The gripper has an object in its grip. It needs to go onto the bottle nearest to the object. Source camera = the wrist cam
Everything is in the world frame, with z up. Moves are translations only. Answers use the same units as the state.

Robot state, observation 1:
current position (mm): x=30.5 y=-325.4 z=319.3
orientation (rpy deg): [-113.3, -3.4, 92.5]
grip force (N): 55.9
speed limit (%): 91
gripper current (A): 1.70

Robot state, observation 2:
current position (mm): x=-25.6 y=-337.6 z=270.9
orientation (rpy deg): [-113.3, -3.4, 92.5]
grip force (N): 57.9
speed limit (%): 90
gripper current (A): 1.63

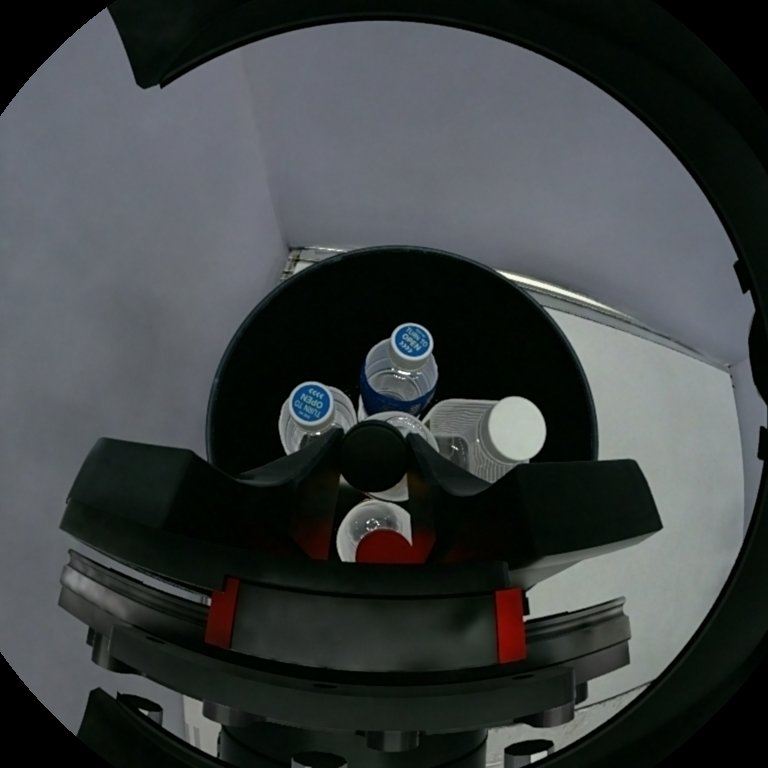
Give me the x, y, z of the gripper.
x=-25.6 y=-337.6 z=270.9
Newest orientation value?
[-113.3, -3.4, 92.5]
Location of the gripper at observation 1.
x=30.5 y=-325.4 z=319.3
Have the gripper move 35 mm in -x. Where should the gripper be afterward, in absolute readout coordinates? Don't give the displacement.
x=-60.6 y=-337.6 z=270.9
